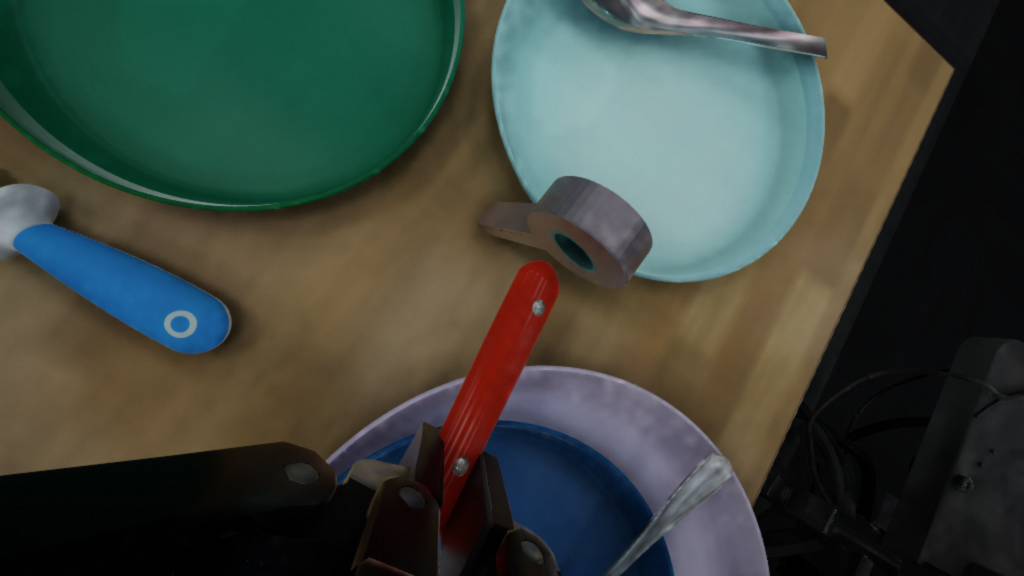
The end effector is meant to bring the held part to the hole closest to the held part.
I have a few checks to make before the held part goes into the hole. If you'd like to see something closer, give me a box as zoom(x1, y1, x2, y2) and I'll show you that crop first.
zoom(360, 160, 660, 460)
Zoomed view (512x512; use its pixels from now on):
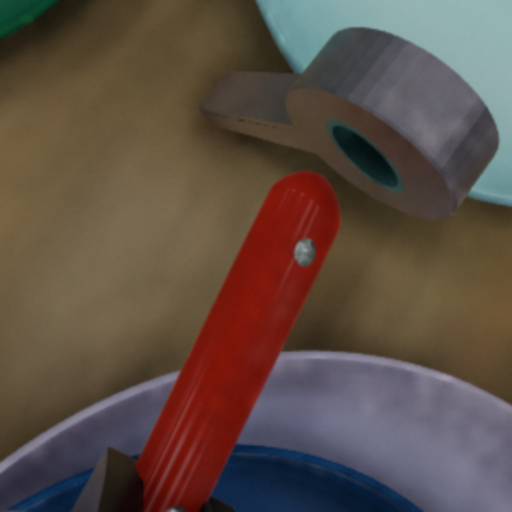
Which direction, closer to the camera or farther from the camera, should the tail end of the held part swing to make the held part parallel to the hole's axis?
Farther
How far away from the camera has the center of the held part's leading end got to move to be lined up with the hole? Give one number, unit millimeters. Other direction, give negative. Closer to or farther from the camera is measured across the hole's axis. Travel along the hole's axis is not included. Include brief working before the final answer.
Leading end at [322, 176], hole at [365, 157]
Gap along the axis ≈ 7.9 mm
Pushed straight in, it lands at [345, 146]
Its miss has a component of 3.2 px farther from the camera
Scale that way ≈ 1.68 px/mm
Offset = 3.2 / 1.68 = 1.9 mm
Answer: -1.9
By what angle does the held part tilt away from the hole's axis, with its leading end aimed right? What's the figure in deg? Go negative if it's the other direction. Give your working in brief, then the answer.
Leading end at [322, 176]
50 mm back along its center line: [202, 410]
If it were straight, that would be at [164, 382]
The difference has a component of 47.3 px right
At about 5.52 px/mm, that's 47.3 / 5.52 = 8.6 mm
Its tail end leans asin(8.6 / 50) = 10° that way, so its leading end points left
Answer: -10
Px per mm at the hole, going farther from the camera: 1.7
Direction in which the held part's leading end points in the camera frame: [0.45, -0.85, 0.28]
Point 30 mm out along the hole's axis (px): [274, 277]
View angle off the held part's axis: 68°
